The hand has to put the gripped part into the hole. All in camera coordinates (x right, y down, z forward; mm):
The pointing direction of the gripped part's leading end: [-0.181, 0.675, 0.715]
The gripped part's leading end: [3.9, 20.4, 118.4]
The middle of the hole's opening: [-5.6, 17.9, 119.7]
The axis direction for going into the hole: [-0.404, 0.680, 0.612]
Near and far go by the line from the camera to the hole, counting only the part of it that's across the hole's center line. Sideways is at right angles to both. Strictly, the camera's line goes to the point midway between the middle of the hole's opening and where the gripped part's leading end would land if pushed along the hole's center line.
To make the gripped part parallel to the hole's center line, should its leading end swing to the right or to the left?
Left
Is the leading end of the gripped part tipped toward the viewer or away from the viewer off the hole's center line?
Away
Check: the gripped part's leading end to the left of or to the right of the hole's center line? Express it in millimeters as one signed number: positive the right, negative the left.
9
